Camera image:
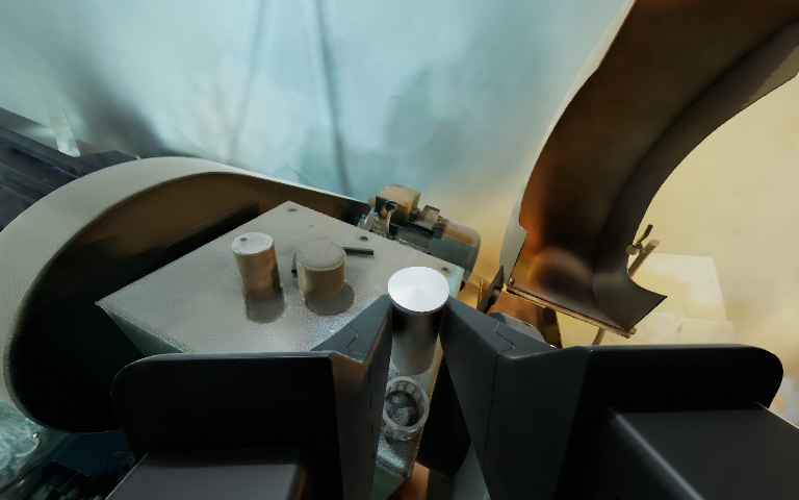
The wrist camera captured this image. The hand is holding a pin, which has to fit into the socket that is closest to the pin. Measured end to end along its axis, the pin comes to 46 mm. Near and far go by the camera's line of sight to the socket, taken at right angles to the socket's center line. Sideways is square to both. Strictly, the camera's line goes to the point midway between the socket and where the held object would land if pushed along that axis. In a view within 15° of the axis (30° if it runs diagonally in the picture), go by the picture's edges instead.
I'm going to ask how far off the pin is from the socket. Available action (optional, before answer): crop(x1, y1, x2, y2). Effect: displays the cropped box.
crop(330, 290, 540, 500)
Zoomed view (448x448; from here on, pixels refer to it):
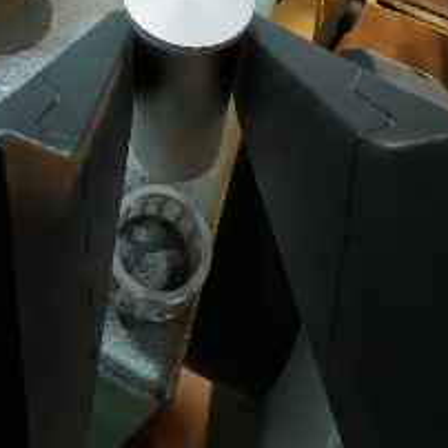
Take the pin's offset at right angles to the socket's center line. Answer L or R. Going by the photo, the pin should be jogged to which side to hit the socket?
R
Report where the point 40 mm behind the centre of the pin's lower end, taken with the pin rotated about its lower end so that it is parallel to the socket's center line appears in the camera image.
[225, 19]
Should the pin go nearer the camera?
Yes
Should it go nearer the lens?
Yes
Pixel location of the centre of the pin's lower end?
[175, 137]
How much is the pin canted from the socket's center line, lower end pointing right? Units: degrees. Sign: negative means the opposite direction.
9
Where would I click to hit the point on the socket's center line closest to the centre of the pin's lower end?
[181, 194]
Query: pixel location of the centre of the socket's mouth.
[159, 239]
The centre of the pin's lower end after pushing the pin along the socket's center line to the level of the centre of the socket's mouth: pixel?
[156, 185]
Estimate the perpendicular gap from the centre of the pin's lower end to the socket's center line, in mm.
12.1 mm
